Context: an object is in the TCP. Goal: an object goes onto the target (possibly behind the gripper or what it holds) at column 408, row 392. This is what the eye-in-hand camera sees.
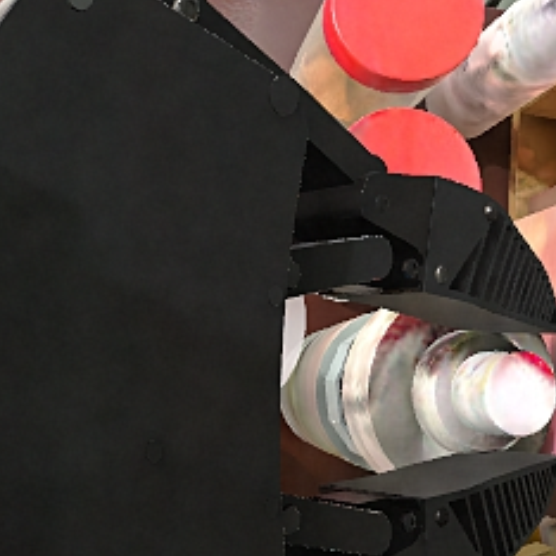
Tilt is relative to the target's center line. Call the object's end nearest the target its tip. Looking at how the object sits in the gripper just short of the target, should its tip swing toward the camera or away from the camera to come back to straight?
Its tip should swing 2° away from the camera.

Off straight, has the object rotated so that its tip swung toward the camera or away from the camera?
Toward the camera

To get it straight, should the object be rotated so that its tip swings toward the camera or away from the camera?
Away from the camera

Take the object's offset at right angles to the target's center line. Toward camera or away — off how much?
3.6 mm toward the camera.

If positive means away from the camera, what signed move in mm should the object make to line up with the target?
+3.6 mm
